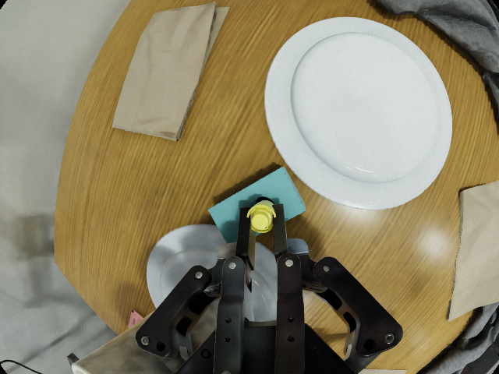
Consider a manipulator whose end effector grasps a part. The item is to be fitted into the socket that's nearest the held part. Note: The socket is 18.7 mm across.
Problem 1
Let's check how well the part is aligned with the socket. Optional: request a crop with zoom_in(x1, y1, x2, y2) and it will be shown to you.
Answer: zoom_in(210, 160, 310, 260)
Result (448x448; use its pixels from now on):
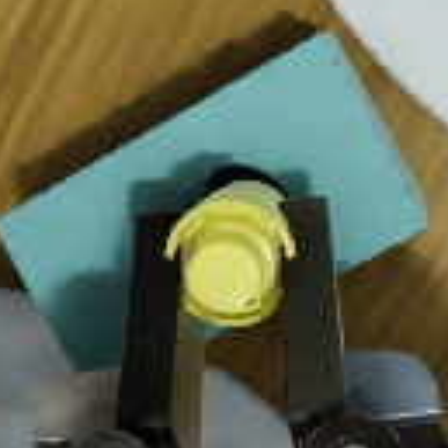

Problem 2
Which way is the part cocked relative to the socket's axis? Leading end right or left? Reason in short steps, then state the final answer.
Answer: Leading end at (248, 227)
20 mm back along its center line: (230, 262)
If it were straight, that would be at (225, 255)
The difference has a component of 5.6 px right
At about 7.08 px/mm, that's 5.6 / 7.08 = 0.8 mm
Its tail end leans asin(0.8 / 20) = 2° that way, so its leading end points left
=> left

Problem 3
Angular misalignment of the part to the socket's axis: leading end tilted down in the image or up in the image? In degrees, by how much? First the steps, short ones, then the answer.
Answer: Leading end at (248, 227)
20 mm back along its center line: (230, 262)
If it were straight, that would be at (225, 255)
The difference has a component of 6.0 px down in the image
At about 6.96 px/mm, that's 6.0 / 6.96 = 0.9 mm
Its tail end leans asin(0.9 / 20) = 3° that way, so its leading end points up in the image
=> 3° up

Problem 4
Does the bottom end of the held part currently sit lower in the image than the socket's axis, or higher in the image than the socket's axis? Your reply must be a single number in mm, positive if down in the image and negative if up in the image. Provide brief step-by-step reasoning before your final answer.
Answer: Leading end at (248, 227), socket at (237, 221)
Gap along the axis ≈ 2.8 mm
Pushed straight in, it lands at (251, 223)
Its miss has a component of 2.0 px down in the image
Scale that way ≈ 6.02 px/mm
Offset = 2.0 / 6.02 = 0.3 mm
=> +0.3

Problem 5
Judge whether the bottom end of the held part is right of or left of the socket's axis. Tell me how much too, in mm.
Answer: 2.2 mm right

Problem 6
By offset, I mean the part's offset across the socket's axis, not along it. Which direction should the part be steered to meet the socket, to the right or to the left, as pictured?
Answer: It should be steered to the left.

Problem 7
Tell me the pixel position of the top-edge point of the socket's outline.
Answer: (238, 164)

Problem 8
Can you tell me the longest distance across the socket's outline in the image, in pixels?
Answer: 114

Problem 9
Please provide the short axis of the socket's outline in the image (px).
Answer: 110

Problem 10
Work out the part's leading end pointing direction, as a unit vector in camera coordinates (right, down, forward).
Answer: [0.20, -0.14, 0.97]

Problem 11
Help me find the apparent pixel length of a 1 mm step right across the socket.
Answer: 6.1

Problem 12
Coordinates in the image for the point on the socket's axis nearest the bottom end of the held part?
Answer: (234, 224)
